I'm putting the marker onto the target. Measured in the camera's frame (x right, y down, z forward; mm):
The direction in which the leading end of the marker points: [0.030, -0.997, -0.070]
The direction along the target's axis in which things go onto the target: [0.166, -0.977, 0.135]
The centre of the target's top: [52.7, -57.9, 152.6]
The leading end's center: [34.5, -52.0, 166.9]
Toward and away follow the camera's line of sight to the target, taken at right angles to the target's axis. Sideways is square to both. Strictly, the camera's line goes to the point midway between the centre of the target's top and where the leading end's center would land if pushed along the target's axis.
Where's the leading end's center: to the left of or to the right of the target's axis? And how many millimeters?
left, 20.0 mm
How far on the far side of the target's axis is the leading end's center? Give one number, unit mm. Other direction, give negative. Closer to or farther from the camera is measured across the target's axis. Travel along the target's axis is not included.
11.3
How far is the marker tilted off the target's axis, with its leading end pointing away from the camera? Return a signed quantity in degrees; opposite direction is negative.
-13.2
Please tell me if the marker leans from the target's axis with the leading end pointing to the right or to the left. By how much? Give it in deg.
left, 5.1°
